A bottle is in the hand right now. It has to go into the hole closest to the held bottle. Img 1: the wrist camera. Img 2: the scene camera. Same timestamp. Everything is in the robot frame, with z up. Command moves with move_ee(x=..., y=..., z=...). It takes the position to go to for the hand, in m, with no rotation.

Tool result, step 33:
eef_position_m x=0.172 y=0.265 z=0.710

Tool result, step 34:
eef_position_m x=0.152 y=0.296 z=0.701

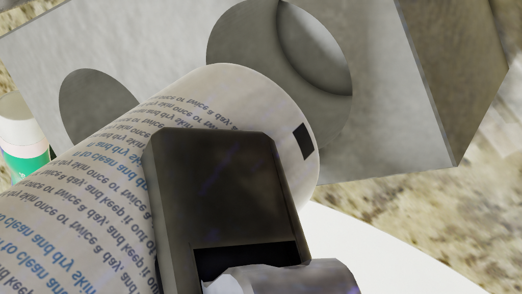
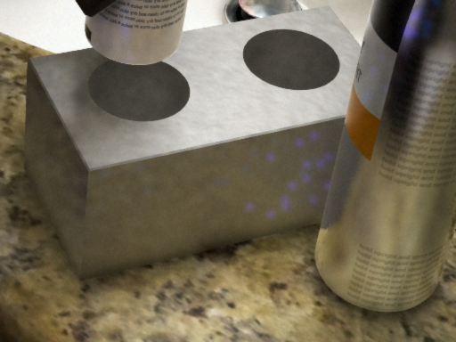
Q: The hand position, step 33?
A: x=0.172 y=0.265 z=0.710

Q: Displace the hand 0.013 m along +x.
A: move_ee(x=0.165, y=0.296, z=0.701)

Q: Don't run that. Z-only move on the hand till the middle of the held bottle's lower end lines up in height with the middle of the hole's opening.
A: move_ee(x=0.152, y=0.296, z=0.681)
